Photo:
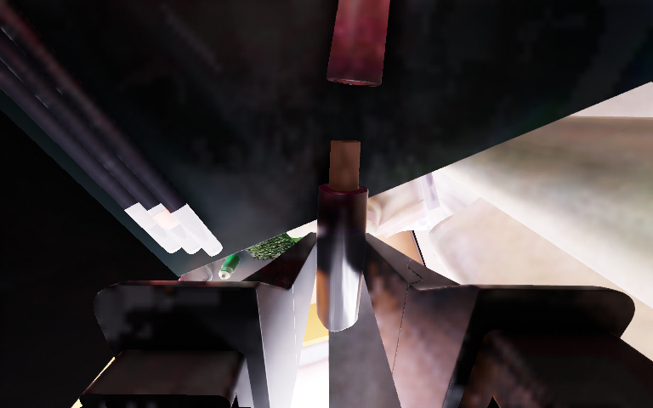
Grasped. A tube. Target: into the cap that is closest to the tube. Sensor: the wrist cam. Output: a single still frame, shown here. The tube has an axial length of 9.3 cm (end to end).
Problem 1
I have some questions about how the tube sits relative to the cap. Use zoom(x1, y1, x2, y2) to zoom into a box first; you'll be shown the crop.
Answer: zoom(280, 70, 480, 270)
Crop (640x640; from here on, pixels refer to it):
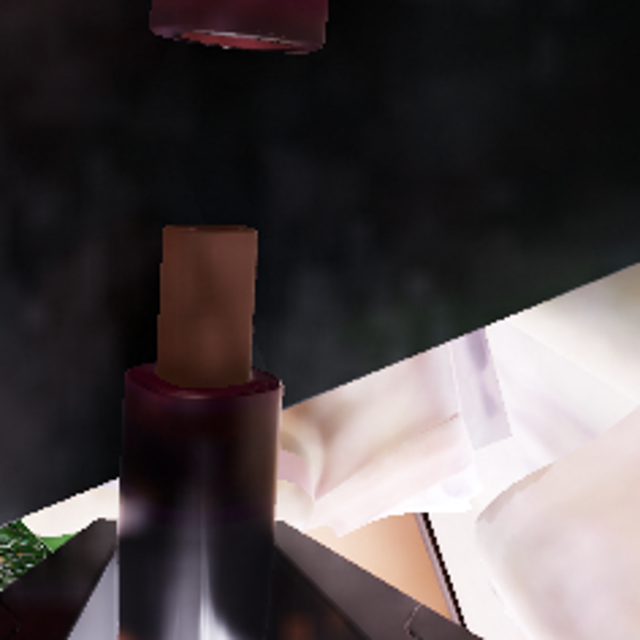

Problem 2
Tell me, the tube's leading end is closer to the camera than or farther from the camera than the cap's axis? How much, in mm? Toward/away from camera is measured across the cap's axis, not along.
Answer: Unclear from this view: probably between 9 mm closer and 4 mm farther. A closer look or another angle would help.

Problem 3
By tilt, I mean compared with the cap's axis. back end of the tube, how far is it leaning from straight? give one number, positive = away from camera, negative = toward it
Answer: -5°

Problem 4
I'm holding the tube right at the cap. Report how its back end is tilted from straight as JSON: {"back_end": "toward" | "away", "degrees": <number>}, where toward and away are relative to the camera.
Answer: {"back_end": "toward", "degrees": 5}

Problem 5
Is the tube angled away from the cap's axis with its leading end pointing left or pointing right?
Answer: left

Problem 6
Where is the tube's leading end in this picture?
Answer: (210, 226)

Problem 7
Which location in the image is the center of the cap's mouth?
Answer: (234, 41)

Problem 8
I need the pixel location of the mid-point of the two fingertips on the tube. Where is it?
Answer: (178, 550)

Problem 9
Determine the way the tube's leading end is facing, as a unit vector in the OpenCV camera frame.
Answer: [0.02, -0.93, -0.36]

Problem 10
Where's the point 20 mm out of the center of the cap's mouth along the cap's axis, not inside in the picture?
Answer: (208, 227)

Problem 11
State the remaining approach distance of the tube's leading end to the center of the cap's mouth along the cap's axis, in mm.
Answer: 20 mm

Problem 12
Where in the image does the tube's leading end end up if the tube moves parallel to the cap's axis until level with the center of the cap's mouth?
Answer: (236, 42)
